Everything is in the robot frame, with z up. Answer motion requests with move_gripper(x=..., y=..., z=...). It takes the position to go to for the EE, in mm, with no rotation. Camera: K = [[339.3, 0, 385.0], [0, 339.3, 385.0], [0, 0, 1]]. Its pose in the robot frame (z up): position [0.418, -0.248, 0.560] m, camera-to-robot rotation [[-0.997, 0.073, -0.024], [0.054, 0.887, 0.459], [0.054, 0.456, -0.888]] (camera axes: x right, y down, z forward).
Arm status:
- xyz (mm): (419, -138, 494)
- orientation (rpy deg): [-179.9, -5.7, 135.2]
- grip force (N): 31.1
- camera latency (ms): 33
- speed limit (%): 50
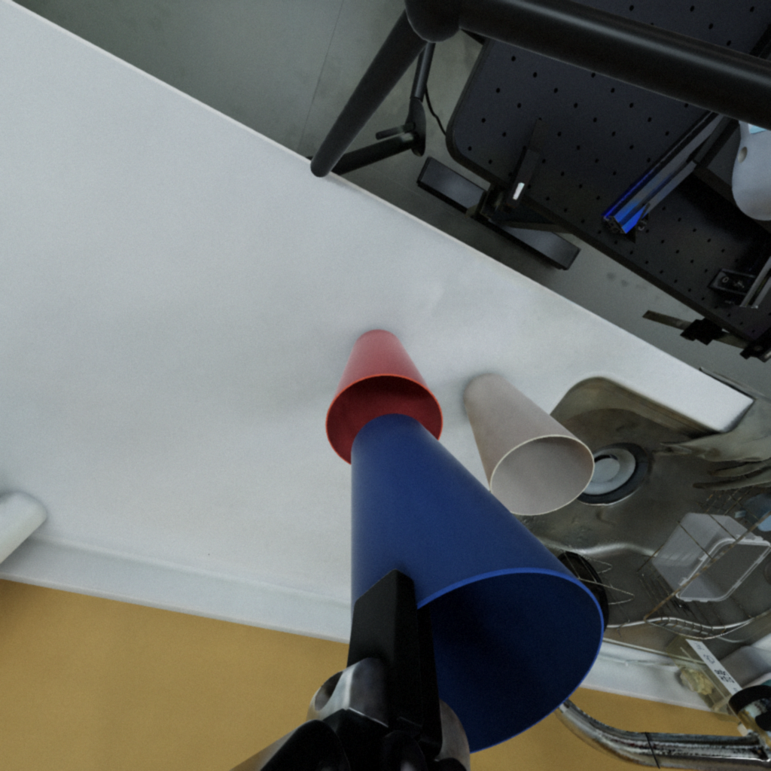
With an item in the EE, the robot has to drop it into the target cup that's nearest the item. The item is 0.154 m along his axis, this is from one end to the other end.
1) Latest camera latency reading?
33 ms
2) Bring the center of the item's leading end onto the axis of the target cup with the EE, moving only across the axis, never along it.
move_gripper(x=422, y=-150, z=494)
